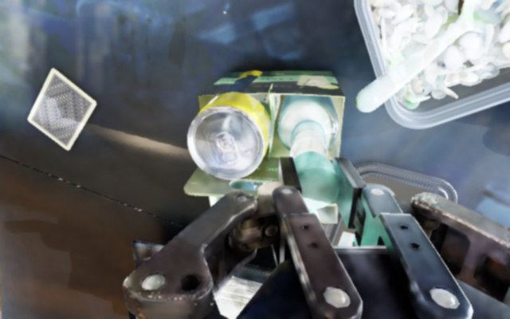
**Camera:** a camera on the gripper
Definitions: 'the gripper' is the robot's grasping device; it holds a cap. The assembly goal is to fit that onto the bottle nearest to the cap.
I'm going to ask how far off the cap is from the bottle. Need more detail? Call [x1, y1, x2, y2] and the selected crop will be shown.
[250, 120, 350, 220]
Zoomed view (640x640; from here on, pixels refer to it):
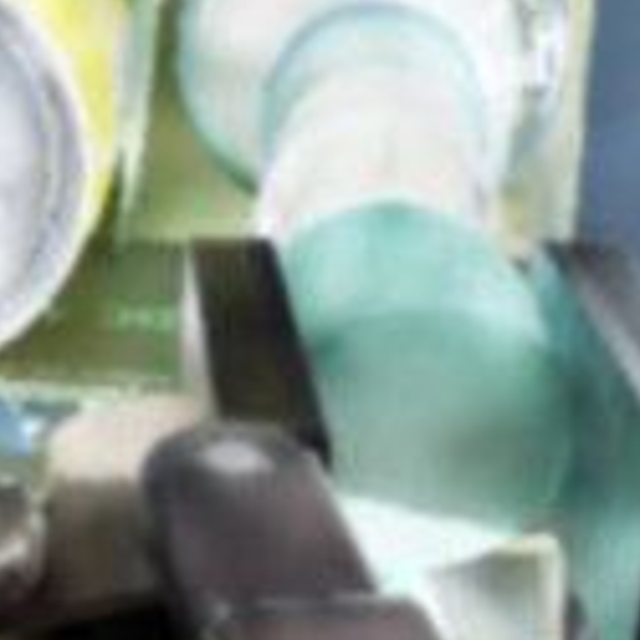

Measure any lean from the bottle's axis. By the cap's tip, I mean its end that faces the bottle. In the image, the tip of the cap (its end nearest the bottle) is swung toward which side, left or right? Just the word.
left

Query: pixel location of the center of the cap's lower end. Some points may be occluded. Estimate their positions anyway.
[381, 328]

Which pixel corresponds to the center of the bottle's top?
[379, 280]

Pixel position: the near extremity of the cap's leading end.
[376, 201]

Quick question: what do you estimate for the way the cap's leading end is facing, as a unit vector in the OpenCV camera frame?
[0.00, -0.42, 0.91]

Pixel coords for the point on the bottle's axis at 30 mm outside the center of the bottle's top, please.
[385, 437]

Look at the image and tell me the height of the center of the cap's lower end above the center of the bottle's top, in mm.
10.6 mm

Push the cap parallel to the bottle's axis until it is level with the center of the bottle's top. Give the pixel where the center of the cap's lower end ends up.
[379, 277]

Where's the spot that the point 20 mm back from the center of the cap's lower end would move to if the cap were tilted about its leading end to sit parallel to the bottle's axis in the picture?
[385, 439]
